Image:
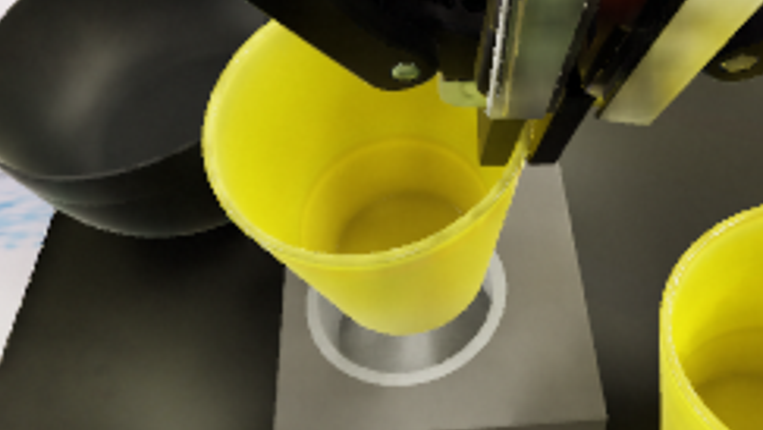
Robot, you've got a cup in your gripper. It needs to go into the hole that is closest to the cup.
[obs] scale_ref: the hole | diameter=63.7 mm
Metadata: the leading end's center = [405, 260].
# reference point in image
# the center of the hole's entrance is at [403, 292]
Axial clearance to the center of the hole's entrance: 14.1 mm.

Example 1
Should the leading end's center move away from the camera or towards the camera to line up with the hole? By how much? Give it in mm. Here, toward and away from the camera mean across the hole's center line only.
Towards, 2.9 mm
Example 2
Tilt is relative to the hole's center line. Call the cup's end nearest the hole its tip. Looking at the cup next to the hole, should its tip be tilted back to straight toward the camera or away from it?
Its tip should be tilted back toward the camera.
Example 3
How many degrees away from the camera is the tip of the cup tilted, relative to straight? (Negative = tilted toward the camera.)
9°
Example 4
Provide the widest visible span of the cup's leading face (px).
160 px
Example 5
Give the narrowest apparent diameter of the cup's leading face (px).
143 px
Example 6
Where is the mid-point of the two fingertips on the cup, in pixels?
[515, 129]
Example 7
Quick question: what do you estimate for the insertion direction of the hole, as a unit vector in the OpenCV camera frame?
[0.22, 0.49, 0.84]
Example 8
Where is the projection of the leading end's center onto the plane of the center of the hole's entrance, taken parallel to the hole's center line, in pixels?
[412, 282]
